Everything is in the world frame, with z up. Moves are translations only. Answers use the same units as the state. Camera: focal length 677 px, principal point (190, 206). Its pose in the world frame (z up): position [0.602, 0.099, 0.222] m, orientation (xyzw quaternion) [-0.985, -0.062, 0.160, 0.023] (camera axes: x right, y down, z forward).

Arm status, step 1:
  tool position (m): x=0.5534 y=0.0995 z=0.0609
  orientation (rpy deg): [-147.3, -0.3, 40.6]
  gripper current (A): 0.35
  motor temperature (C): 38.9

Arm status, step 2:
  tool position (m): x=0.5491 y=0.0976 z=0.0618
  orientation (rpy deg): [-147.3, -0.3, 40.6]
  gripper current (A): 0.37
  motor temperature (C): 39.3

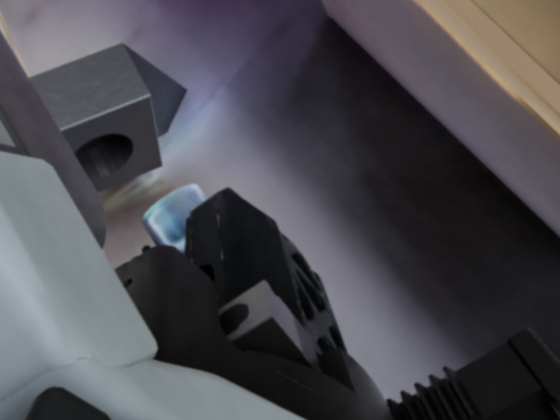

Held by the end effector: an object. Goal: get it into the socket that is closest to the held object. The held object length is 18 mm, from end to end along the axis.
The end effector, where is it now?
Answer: x=0.5491 y=0.0976 z=0.0618

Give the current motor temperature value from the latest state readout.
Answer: 39.3 C
